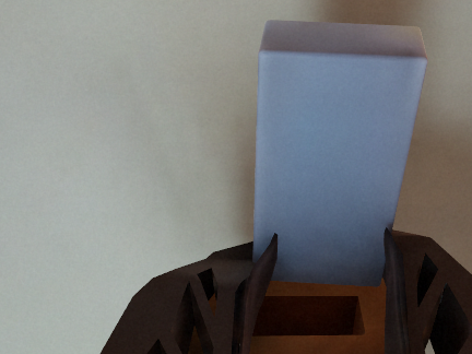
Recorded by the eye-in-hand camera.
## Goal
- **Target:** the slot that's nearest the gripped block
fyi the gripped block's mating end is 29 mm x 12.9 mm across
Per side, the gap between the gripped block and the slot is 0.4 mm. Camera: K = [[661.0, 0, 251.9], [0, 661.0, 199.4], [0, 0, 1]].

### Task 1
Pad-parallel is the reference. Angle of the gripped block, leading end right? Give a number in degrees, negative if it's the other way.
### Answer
-1
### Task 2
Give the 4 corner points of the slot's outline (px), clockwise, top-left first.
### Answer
[238, 296], [358, 296], [367, 335], [238, 336]
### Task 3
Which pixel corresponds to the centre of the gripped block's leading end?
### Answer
[316, 267]
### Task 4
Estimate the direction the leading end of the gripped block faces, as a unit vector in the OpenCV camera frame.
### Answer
[-0.02, 0.77, 0.64]
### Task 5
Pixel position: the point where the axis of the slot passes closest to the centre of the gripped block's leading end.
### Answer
[304, 274]
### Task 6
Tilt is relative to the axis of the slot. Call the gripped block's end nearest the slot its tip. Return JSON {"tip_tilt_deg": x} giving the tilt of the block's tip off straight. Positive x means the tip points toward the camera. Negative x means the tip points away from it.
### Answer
{"tip_tilt_deg": -6}
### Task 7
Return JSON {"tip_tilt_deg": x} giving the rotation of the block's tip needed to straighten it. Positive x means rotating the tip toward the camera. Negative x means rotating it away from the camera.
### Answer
{"tip_tilt_deg": 6}
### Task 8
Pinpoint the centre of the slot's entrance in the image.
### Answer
[300, 315]
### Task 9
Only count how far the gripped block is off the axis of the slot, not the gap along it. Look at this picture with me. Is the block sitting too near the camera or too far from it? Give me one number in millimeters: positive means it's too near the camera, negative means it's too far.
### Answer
-2.9 mm
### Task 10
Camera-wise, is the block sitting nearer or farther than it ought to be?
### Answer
farther
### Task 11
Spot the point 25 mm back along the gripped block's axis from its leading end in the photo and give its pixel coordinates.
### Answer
[326, 182]
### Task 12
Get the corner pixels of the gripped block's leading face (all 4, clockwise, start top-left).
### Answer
[255, 245], [377, 253], [381, 291], [252, 283]
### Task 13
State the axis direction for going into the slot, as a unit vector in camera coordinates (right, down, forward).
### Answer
[-0.02, 0.84, 0.55]
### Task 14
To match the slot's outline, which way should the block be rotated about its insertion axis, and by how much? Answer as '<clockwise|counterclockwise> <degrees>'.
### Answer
counterclockwise 6
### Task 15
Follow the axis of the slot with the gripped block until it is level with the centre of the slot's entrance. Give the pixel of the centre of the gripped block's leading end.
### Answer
[312, 308]
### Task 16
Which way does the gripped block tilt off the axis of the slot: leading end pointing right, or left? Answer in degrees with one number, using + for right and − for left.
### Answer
0
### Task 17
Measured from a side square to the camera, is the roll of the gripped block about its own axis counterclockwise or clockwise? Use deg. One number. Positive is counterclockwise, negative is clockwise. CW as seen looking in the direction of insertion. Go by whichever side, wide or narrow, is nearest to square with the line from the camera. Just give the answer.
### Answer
+4
